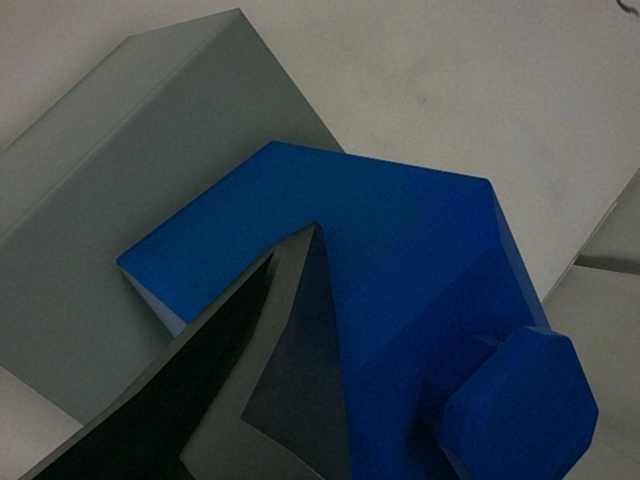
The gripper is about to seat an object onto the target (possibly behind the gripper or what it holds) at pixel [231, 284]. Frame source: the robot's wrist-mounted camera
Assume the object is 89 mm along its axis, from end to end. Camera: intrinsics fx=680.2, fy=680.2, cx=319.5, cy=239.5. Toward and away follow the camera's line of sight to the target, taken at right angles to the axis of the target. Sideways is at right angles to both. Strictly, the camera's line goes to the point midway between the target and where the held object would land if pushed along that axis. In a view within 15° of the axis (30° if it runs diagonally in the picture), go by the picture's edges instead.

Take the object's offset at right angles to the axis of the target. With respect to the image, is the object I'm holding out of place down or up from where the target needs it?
up

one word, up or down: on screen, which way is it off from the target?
up

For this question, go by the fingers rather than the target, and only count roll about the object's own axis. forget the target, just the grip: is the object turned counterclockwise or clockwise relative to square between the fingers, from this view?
clockwise

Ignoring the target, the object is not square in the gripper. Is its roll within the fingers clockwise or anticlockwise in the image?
Clockwise

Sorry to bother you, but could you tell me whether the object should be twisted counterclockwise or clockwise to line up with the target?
Counterclockwise

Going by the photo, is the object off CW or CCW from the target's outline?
It's off 9° CW.

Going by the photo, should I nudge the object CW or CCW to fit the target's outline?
Nudge it 9° CCW.

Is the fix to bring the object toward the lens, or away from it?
Toward the lens, 1.1 mm.

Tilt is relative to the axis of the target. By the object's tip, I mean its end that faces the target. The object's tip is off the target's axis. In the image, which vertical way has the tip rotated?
Up

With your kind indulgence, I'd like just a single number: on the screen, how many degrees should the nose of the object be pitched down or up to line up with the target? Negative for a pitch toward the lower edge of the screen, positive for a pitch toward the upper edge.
-3°
